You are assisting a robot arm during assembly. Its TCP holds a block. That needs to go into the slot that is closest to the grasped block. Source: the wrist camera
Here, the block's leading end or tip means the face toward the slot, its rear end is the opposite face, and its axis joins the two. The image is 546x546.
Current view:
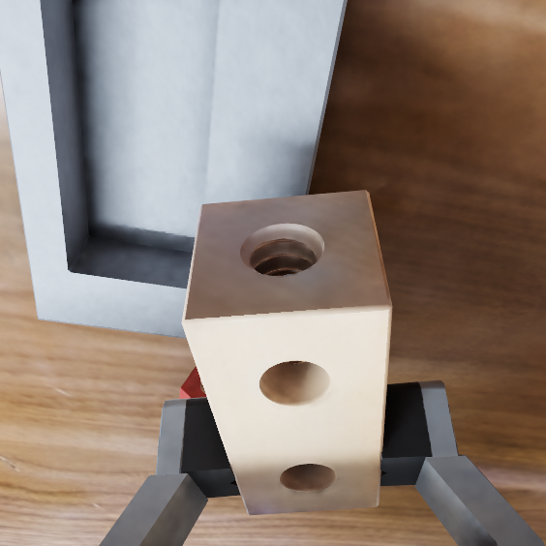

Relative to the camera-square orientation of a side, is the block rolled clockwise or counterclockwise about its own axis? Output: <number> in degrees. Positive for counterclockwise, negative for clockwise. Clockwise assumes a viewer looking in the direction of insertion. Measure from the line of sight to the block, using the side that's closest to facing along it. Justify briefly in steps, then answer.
Across its leading end, its midline runs from (230, 326) to (366, 315)
Square to the camera, that would run from (229, 323) to (366, 318)
So it's rolled about 3° counterclockwise
So: 3
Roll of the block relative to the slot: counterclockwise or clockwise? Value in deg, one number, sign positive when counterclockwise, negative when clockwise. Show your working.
Across its leading end, its midline runs from (230, 326) to (366, 315)
Matched to the slot, that would run from (229, 312) to (363, 328)
So it's rolled about 15° counterclockwise
So: 15
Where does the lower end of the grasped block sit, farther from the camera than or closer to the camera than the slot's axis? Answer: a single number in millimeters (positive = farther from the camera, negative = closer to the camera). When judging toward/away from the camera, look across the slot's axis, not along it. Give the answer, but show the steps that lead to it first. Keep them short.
Leading end at (298, 320), slot at (132, 150)
Gap along the axis ≈ 16.5 mm
Pushed straight in, it lands at (296, 281)
Its miss has a component of 86.9 px farther from the camera
Scale that way ≈ 4.2 px/mm
Offset = 86.9 / 4.2 = 20.7 mm
So: 20.7
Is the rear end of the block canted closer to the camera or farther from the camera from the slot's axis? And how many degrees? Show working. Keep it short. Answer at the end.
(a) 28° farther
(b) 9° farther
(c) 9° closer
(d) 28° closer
If it were straight, the block would be seen about 35° from end-on
It's seen about 44° from end-on
Its rear end leans 44 - 35 = 9° farther from the camera, so its leading end points closer to the camera
So: b
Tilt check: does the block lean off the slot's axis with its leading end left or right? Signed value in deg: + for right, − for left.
-3
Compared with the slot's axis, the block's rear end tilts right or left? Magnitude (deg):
3° right
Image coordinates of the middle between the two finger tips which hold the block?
(304, 396)
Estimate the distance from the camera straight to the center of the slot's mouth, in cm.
12.3 cm
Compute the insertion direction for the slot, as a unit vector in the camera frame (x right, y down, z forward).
[-0.03, -0.65, 0.76]
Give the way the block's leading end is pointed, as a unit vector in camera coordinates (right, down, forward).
[-0.03, -0.76, 0.65]
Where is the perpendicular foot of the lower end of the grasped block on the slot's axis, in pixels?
(112, 181)
